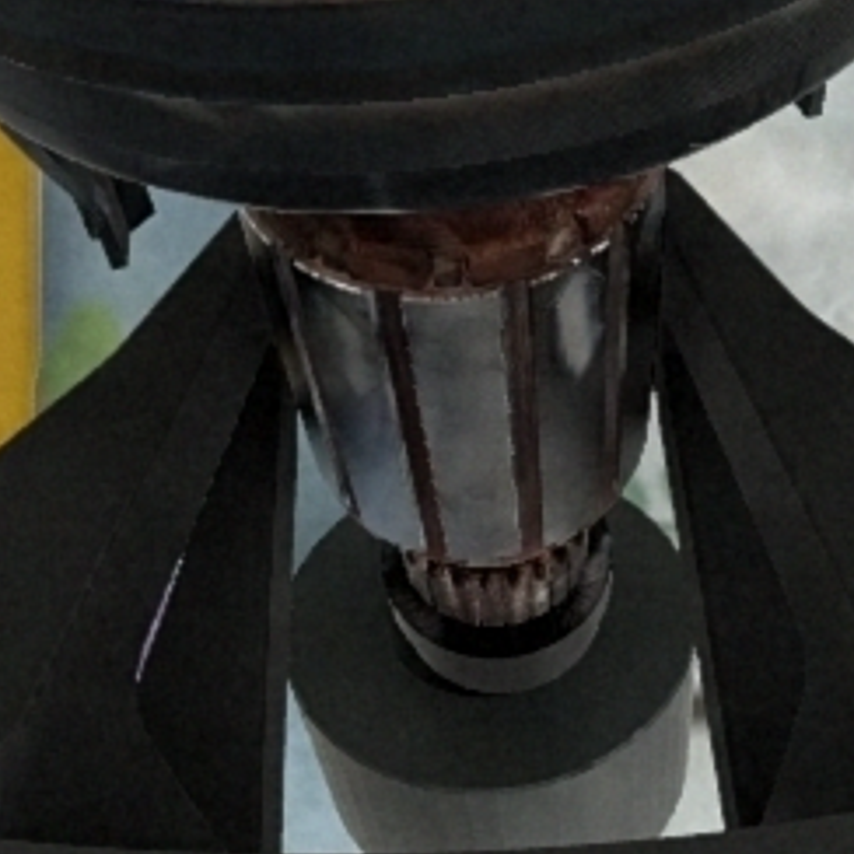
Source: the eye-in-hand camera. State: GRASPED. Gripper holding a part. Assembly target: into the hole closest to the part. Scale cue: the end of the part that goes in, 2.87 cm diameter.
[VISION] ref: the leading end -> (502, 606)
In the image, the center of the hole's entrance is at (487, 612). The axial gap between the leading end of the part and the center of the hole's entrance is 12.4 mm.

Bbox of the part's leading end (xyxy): [404, 522, 600, 695]
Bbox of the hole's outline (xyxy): [385, 535, 589, 697]
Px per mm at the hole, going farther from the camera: 5.4
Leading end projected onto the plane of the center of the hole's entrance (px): (508, 655)
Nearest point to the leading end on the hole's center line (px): (480, 562)
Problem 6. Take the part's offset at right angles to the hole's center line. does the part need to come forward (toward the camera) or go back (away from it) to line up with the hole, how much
back, 8.2 mm
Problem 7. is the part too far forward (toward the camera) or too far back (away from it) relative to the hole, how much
too far forward, 8.2 mm
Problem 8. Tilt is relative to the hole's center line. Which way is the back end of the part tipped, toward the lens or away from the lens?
Toward the lens
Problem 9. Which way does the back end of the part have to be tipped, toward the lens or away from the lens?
Away from the lens
